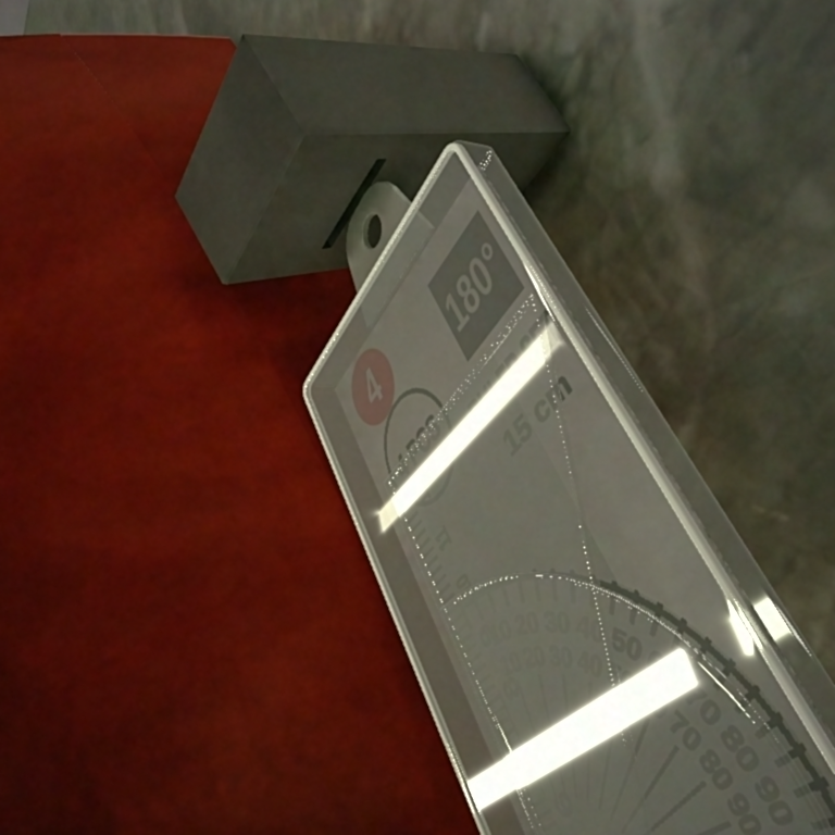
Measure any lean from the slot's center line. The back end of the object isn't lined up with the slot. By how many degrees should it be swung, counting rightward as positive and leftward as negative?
+4°

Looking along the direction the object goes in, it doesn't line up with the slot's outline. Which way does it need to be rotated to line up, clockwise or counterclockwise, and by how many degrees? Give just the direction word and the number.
counterclockwise 2

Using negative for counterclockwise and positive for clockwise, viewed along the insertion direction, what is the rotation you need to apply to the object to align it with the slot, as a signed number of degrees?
-2°

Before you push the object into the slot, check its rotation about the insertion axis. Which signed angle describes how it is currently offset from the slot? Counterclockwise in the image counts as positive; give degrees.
-2°

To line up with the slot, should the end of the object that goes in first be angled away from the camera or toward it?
toward

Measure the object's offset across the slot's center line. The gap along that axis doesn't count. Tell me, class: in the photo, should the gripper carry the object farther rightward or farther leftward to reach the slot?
It should carry it farther leftward.
